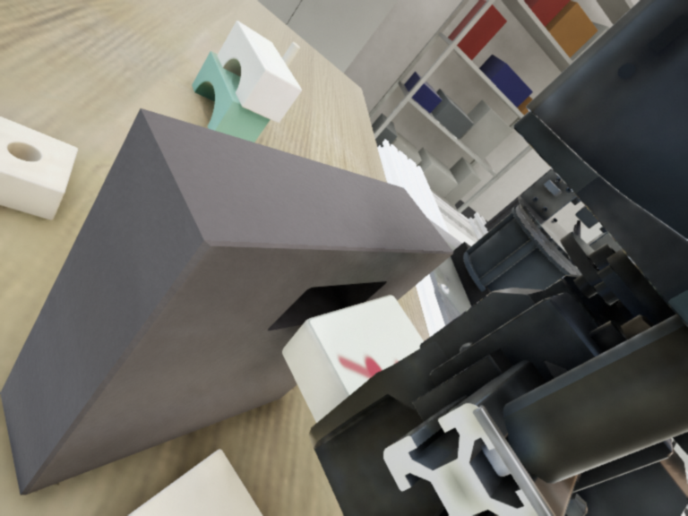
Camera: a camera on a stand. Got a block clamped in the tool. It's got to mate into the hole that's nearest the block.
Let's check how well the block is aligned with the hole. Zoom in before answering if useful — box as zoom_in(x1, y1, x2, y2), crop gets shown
zoom_in(190, 200, 400, 410)
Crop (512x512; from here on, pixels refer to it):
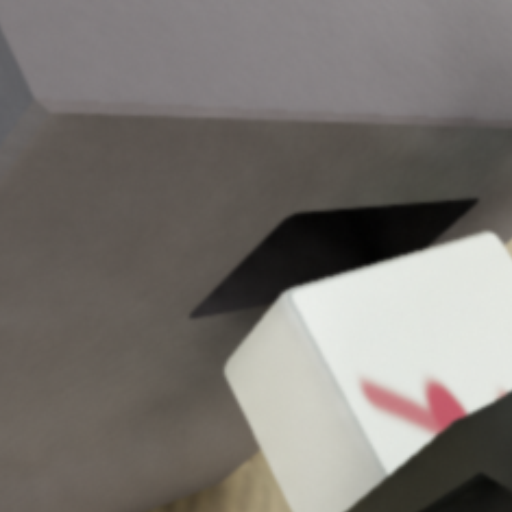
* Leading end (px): (359, 289)
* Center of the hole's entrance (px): (346, 253)
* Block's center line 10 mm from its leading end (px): (410, 371)
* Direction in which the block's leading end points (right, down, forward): [-0.52, -0.77, 0.36]
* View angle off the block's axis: 76°
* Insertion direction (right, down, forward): [-0.50, -0.78, 0.38]
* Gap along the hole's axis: 3 mm
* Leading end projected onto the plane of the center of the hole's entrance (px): (345, 266)
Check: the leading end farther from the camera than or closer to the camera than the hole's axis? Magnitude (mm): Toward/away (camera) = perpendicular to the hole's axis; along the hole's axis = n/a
4 mm farther
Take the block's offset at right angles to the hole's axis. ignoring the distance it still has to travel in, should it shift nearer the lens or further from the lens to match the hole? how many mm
nearer the lens, 4 mm
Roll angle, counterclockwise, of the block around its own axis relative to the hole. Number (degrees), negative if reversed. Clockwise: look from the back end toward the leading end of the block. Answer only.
13
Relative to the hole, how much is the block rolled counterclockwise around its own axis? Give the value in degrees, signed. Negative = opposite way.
13
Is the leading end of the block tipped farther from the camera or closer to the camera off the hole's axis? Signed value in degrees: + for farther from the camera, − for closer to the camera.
-1
